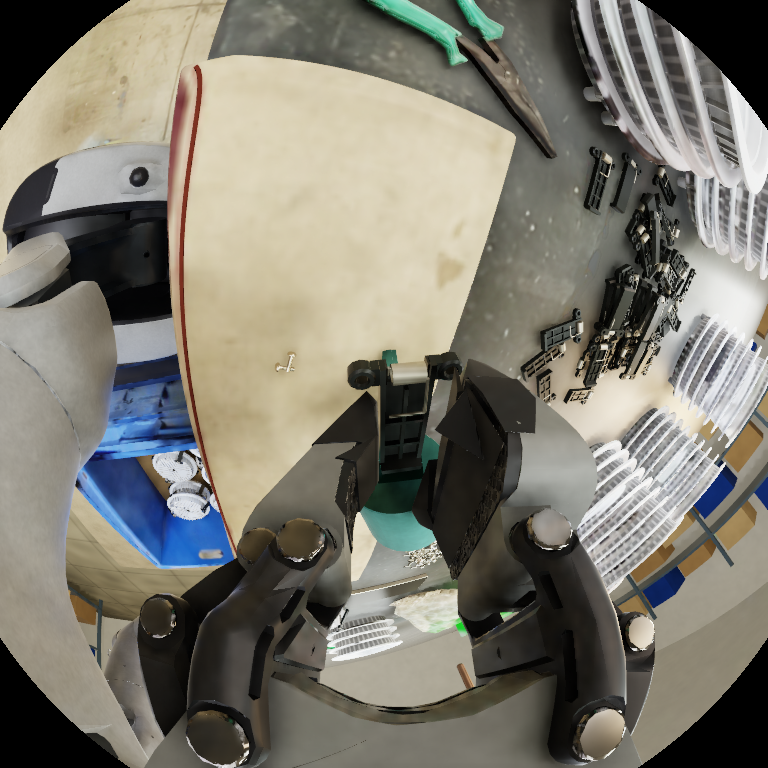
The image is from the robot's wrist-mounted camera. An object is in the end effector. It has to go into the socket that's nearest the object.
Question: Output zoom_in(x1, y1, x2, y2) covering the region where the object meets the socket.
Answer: zoom_in(300, 320, 510, 530)
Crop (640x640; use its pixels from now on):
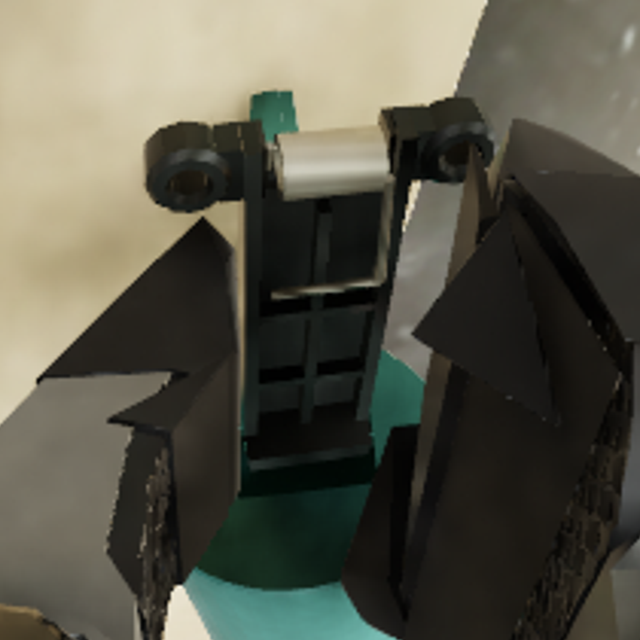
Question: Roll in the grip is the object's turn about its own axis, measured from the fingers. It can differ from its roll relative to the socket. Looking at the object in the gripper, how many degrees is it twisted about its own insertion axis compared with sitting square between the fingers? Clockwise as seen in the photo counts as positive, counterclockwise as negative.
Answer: -12°
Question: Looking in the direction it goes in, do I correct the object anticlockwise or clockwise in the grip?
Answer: clockwise
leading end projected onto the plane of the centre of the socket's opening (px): (308, 455)
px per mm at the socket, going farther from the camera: 6.5
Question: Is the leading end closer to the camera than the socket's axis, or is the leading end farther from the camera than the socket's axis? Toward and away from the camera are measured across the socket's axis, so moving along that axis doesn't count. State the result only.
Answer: closer
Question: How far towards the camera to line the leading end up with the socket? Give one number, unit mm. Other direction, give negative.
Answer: -1.1
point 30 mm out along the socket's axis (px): (250, 287)
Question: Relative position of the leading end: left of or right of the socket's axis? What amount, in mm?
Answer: right, 1.8 mm
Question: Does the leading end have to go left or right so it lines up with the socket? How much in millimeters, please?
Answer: left, 1.8 mm
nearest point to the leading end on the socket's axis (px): (287, 434)
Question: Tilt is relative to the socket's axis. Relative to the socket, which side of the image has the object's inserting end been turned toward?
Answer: Left
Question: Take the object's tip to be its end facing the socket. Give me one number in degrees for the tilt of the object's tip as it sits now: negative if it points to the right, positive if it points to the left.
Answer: +9°
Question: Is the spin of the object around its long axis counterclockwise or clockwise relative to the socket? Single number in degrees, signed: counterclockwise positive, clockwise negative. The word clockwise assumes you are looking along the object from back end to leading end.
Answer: 7
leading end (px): (304, 438)
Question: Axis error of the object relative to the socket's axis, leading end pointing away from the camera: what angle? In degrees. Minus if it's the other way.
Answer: 6
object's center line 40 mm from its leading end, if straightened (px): (246, 189)
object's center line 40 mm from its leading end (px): (326, 208)
